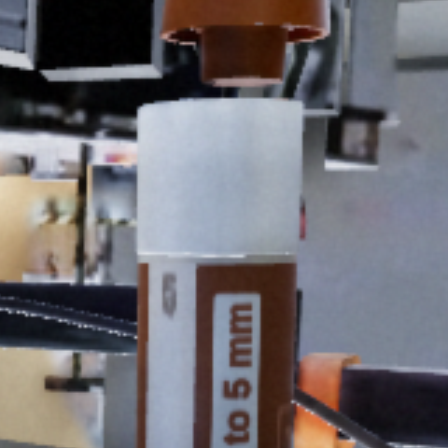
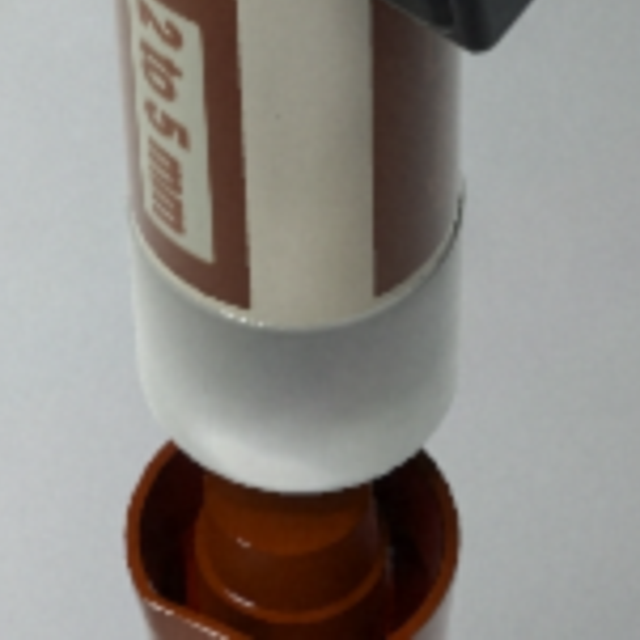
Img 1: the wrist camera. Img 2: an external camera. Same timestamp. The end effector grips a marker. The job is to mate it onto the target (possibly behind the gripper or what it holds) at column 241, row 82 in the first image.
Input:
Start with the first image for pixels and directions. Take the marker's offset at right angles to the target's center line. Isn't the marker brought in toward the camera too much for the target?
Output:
Yes
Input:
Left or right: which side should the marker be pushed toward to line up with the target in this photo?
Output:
right
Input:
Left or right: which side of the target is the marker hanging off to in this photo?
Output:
left
